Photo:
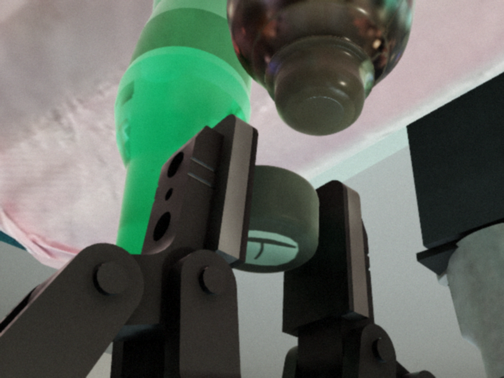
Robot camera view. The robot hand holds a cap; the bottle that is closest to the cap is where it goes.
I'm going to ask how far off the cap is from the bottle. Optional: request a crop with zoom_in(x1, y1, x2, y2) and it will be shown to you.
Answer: zoom_in(130, 60, 380, 310)
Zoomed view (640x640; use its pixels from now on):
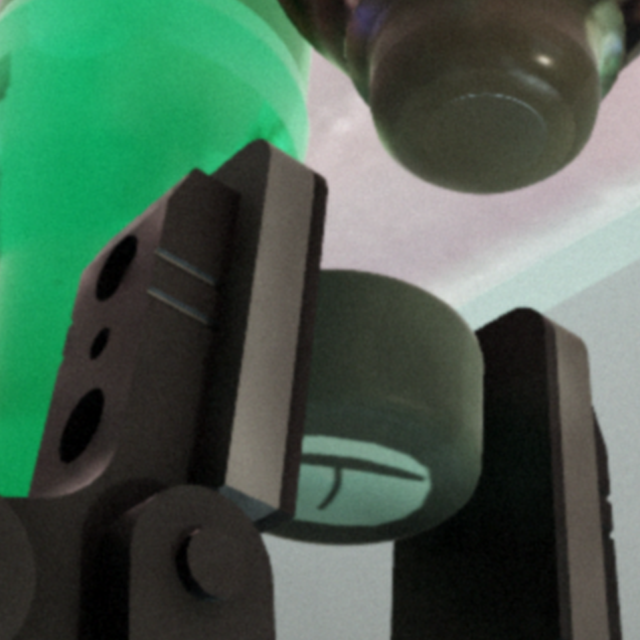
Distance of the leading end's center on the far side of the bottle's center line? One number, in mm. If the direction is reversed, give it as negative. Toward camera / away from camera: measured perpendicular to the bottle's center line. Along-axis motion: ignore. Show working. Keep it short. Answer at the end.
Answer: Leading end at x=340, y=352, bottle at x=483, y=140
Gap along the axis ≈ 27.6 mm
Pushed straight on, it lands at x=355, y=154
Its miss has a component of 17.7 px to the far side
Scale that way ≈ 6.23 px/mm
Offset = 17.7 / 6.23 = 2.8 mm
Final answer: 2.8
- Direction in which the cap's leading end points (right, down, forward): [0.06, -0.81, 0.59]
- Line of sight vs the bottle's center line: 45 degrees
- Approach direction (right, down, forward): [0.08, -0.81, 0.59]
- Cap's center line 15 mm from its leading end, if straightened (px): x=330, y=481
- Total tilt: 1 degree
